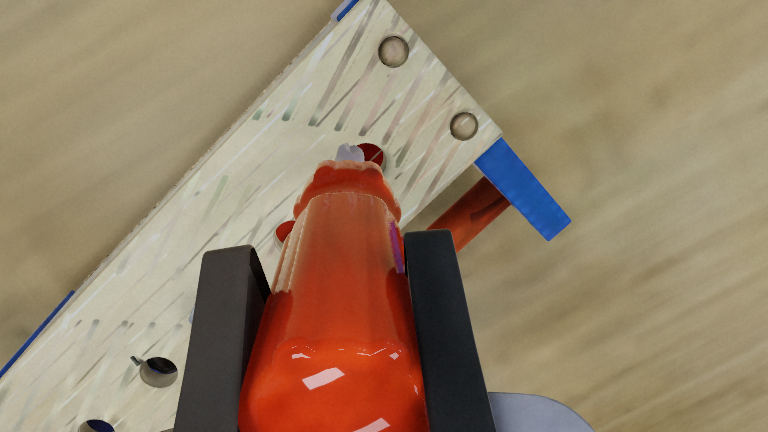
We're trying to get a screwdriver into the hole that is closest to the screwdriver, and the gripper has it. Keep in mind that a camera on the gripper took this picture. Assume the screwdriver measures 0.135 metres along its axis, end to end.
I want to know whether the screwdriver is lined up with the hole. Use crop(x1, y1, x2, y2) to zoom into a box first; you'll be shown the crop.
crop(280, 80, 420, 220)
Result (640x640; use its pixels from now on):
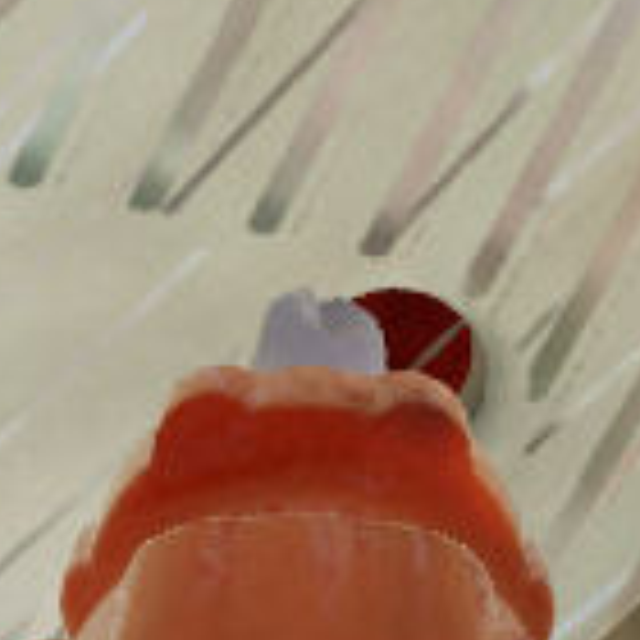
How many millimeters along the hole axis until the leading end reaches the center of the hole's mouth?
12 mm
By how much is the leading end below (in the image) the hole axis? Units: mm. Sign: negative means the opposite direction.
-8
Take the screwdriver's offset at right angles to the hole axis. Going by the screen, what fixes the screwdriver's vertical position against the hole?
Bring it lower
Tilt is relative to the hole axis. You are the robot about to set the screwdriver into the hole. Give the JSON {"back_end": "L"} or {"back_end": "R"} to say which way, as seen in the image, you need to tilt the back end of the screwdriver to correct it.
{"back_end": "R"}
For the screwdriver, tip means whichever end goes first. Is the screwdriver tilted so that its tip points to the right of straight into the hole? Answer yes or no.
yes
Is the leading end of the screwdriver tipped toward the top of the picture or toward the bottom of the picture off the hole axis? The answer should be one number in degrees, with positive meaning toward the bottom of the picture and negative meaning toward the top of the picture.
-0.7
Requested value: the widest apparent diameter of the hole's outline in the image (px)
182 px
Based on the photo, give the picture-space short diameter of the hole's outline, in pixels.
175 px
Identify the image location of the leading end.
[315, 318]
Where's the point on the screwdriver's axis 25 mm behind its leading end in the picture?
[314, 412]
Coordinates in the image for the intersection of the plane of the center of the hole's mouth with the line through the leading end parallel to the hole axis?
[306, 282]
